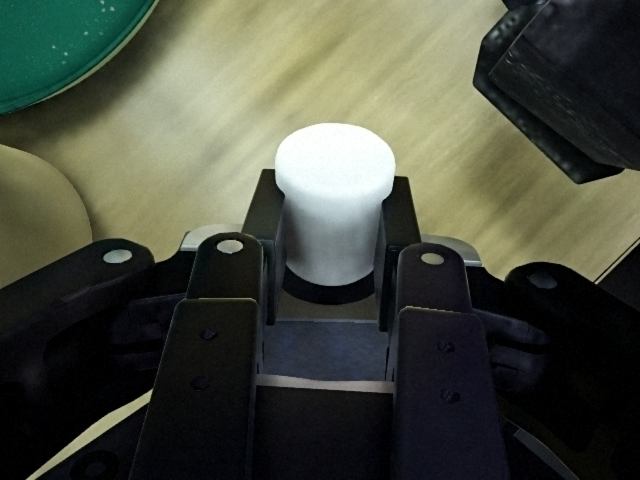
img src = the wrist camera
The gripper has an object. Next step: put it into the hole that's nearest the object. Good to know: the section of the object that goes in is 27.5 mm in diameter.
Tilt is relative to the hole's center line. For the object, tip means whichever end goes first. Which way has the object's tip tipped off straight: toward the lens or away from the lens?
Away from the lens, by 16°.

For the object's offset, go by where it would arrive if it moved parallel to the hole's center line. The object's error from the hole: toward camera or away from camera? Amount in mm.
Toward camera, 5 mm.

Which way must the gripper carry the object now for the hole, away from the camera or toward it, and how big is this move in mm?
Away from the camera, 5 mm.
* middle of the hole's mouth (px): [328, 274]
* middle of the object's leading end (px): [330, 252]
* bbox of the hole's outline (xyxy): [275, 248, 381, 305]
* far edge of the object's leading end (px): [331, 218]
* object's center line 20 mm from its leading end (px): [333, 194]
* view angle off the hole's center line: 58°
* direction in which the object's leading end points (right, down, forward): [-0.02, 0.71, 0.70]
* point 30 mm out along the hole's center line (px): [333, 175]
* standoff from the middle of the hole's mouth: 10 mm
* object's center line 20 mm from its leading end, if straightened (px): [333, 183]
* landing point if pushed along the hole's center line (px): [328, 283]
